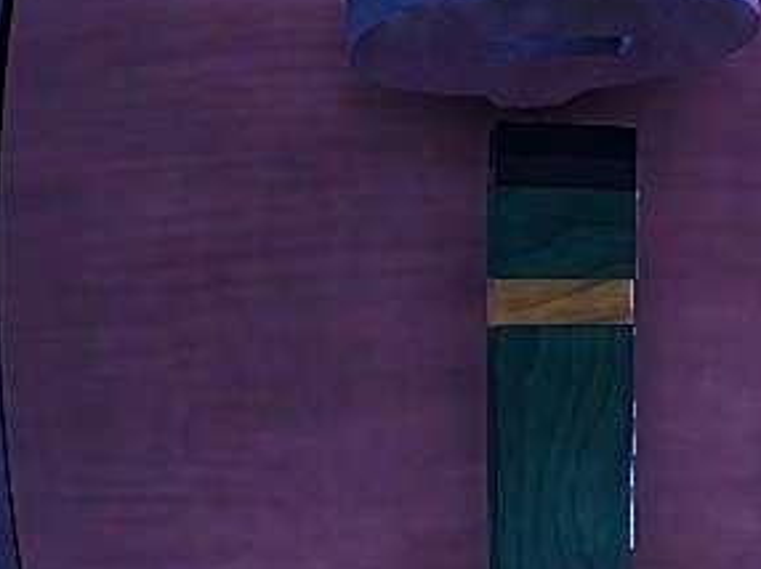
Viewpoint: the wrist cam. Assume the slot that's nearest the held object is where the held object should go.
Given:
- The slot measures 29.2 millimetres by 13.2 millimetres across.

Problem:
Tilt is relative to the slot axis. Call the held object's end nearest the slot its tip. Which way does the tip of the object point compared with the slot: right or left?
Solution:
Right
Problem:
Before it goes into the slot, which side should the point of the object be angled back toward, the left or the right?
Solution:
It should be angled back toward the left.
